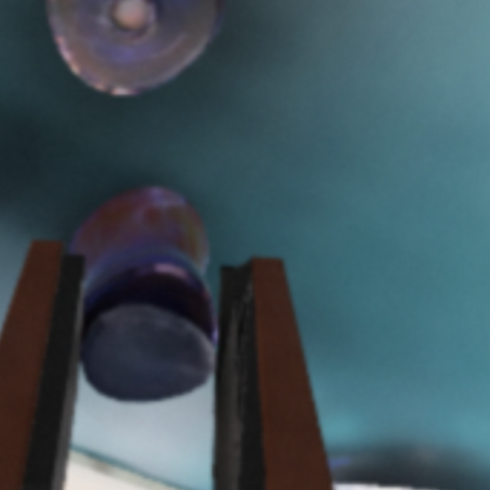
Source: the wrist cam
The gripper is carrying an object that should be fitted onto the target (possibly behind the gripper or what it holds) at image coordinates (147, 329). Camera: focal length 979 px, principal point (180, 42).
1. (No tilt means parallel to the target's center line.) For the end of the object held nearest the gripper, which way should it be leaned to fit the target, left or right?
right
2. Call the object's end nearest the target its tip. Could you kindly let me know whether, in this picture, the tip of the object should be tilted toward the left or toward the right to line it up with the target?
The tip should be tilted toward the left.
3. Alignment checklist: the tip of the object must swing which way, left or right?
left
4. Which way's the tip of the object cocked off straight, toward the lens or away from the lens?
Toward
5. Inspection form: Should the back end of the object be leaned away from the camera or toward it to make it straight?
The back end should be leaned 3.4° toward the camera.
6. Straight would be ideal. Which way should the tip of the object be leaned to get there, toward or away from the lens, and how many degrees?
Away from the lens, 3.4°
